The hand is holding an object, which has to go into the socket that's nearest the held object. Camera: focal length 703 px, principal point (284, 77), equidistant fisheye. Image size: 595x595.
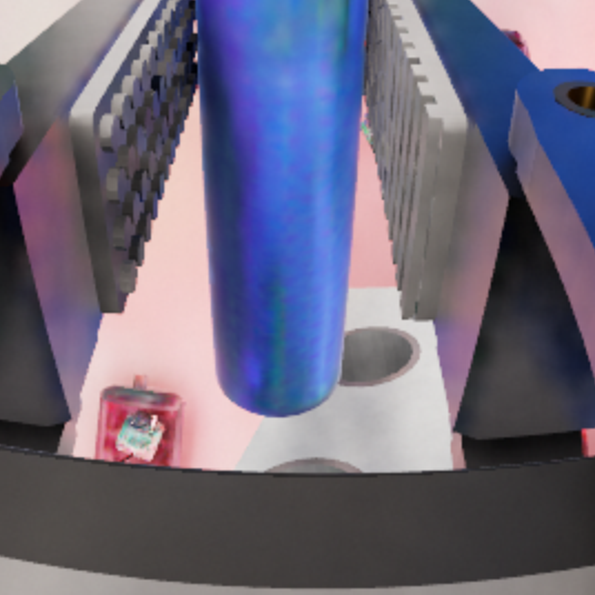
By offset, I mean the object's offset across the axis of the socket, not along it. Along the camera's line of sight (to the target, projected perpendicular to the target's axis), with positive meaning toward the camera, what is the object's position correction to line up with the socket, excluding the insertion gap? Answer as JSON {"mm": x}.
{"mm": 3}
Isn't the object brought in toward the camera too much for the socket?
No
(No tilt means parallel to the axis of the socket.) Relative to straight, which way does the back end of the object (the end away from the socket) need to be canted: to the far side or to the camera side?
Far side
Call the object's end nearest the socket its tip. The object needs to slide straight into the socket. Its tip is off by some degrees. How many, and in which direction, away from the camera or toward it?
15 degrees, away from the camera.
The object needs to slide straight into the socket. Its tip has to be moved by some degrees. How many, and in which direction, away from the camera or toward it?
15 degrees, toward the camera.
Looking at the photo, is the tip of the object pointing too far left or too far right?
It's pointing too far left.
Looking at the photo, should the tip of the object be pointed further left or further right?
It should be pointed further right.
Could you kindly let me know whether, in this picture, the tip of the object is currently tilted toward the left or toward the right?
The tip is tilted toward the left.
